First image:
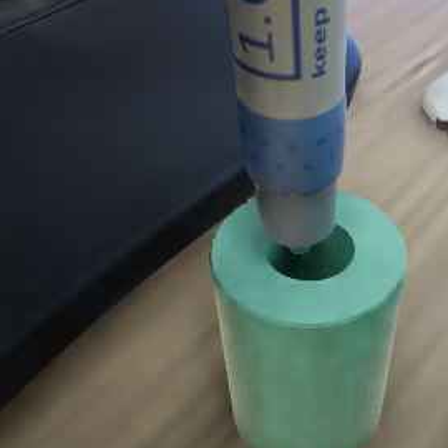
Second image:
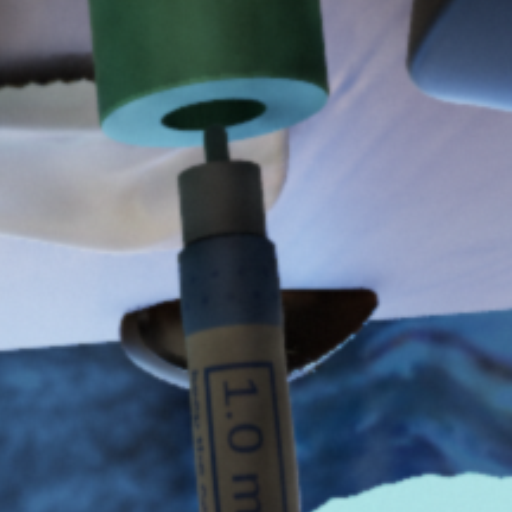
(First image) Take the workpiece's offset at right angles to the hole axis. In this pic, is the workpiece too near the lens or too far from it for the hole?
Too near

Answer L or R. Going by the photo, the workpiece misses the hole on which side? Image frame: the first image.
L

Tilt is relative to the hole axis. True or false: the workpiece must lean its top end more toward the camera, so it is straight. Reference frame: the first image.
False

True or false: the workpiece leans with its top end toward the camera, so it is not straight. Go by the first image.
True

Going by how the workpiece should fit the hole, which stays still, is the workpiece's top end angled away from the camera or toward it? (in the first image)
The top end is angled 3 degrees toward the camera.

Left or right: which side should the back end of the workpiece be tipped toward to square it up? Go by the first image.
Right

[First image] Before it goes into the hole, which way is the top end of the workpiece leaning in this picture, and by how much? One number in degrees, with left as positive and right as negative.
2°
